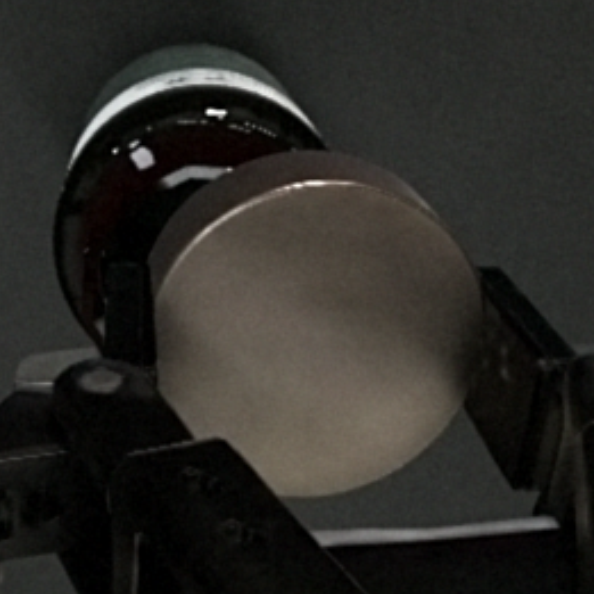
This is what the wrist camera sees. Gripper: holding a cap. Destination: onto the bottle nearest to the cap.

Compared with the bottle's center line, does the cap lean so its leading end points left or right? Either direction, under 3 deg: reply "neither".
neither
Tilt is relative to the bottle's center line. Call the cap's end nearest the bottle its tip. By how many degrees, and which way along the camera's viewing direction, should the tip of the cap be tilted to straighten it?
3° away from the camera
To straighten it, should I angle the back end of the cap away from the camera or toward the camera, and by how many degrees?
Toward the camera, 3 degrees
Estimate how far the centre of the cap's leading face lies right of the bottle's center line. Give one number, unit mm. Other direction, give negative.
13.9
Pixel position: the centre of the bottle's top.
(214,295)
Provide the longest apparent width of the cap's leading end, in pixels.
320 px
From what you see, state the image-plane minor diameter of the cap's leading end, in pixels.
285 px
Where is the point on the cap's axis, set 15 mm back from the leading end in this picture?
(315,344)
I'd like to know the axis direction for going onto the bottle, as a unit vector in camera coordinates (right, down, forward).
[0.04, -0.20, 0.98]
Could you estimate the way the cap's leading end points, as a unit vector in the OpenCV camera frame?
[0.00, -0.23, 0.97]
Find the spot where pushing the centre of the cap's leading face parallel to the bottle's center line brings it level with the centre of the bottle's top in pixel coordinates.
(291,282)
